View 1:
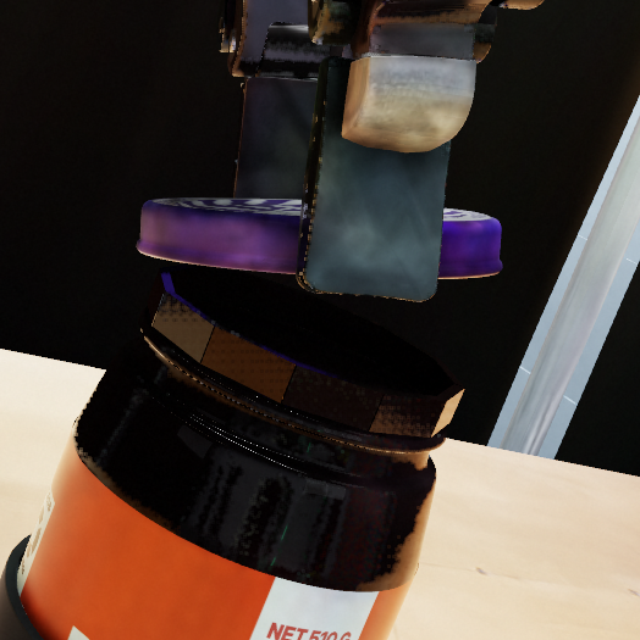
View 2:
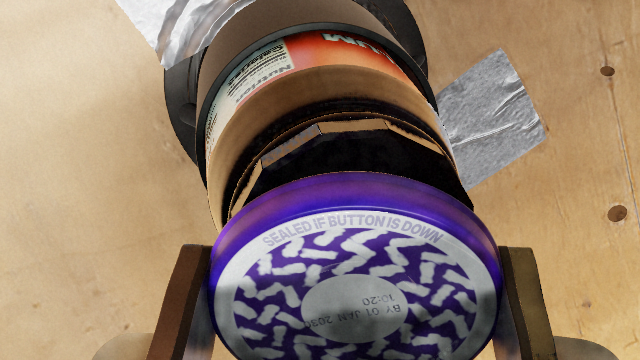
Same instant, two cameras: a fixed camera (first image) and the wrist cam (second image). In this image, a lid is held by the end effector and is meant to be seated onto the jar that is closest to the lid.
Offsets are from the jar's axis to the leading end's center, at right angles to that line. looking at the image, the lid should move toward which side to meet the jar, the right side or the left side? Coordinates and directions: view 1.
the right side

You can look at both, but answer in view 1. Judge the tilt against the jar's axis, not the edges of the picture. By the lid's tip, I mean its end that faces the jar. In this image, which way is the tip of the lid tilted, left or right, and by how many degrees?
Right, 18 degrees

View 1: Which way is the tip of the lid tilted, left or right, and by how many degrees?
Right, 18 degrees

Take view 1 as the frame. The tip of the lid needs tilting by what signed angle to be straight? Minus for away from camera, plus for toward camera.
-5°

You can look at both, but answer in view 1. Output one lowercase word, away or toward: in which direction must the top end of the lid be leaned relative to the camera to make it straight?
toward

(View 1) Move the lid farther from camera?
No

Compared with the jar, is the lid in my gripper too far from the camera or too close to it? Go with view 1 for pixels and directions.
It's too far from the camera.

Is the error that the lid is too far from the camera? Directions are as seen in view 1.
Yes
